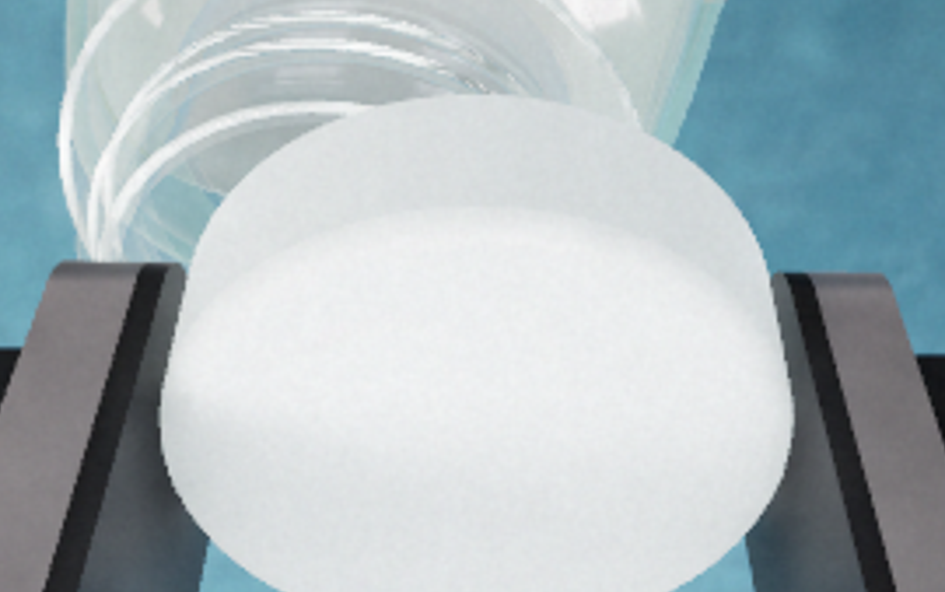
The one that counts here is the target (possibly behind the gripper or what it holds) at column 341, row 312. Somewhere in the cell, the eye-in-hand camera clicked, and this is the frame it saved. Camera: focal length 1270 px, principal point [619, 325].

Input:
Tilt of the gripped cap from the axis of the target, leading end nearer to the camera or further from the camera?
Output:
Nearer
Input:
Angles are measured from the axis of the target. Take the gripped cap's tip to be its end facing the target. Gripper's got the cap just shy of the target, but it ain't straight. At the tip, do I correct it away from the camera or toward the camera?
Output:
Away
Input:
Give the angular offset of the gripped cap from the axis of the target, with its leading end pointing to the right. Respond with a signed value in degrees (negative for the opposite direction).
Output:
-1
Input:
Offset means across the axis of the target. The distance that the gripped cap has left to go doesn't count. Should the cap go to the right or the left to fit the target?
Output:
It should go to the left.
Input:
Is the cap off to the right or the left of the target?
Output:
It's off to the right.
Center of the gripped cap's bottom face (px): [485, 336]
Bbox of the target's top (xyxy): [96, 101, 580, 480]
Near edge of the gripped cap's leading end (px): [525, 94]
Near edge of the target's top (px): [354, 101]
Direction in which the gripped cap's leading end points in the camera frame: [-0.07, -0.69, 0.72]
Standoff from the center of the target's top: 1.7 mm
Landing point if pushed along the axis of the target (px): [486, 321]
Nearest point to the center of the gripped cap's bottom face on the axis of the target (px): [338, 328]
